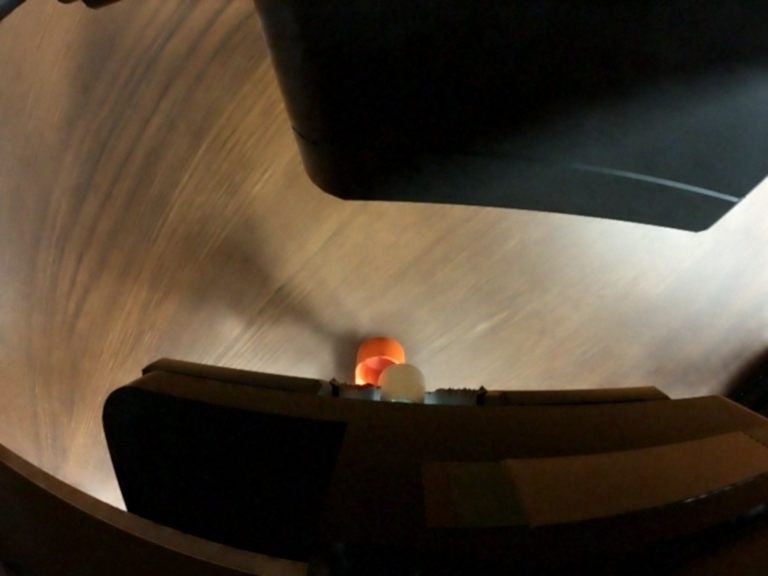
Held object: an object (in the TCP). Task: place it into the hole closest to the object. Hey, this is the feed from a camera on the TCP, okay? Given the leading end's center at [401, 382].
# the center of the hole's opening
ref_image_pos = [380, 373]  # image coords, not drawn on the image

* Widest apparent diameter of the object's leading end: 47 px
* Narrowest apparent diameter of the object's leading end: 40 px
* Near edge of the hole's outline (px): [379, 357]
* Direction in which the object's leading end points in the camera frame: [0.05, -0.30, 0.95]
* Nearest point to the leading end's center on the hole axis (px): [379, 398]
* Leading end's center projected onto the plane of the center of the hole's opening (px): [401, 357]
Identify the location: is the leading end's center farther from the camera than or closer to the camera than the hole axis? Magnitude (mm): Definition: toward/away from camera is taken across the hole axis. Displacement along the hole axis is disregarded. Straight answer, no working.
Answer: Closer, 8 mm
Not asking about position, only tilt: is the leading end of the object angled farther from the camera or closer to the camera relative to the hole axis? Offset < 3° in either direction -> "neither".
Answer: Farther
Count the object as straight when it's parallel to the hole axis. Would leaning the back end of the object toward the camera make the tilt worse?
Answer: Yes
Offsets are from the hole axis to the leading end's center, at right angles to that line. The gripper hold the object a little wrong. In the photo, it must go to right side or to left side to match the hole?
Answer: Left side
